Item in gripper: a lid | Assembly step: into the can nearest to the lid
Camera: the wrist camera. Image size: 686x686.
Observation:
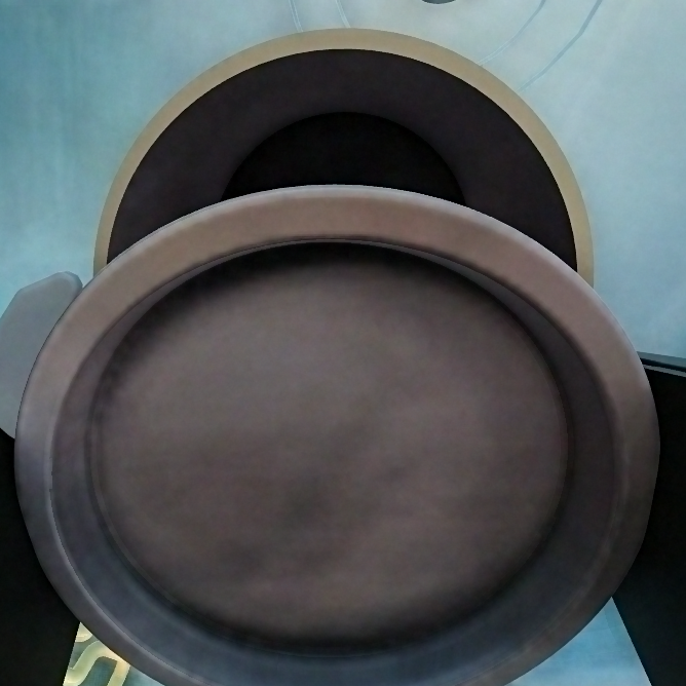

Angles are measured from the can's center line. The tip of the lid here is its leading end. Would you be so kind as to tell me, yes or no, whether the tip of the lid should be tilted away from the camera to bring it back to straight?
No
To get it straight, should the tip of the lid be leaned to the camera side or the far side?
Lean it 2.7° to the camera side.
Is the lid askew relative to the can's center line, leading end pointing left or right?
Left
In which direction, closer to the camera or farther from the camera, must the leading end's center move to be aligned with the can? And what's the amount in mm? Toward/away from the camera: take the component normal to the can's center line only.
16.0 mm closer
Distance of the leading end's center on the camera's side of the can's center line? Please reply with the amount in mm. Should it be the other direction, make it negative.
-16.0
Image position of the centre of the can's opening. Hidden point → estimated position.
(325, 325)
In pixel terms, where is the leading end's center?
(321, 481)
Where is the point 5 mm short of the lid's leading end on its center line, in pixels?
(323, 506)
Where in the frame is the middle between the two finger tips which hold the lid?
(310, 385)
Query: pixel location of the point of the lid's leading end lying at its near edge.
(353, 232)
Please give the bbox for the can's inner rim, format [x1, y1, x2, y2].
[108, 49, 577, 507]
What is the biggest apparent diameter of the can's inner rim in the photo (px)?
470
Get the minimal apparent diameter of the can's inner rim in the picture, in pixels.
455
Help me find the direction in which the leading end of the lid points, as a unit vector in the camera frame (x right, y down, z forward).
[0.05, -0.39, 0.92]
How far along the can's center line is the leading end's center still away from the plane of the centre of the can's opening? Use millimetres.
11.3 mm
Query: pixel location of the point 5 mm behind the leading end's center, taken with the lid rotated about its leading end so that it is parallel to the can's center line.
(319, 507)
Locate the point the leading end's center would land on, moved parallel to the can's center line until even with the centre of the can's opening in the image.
(326, 435)
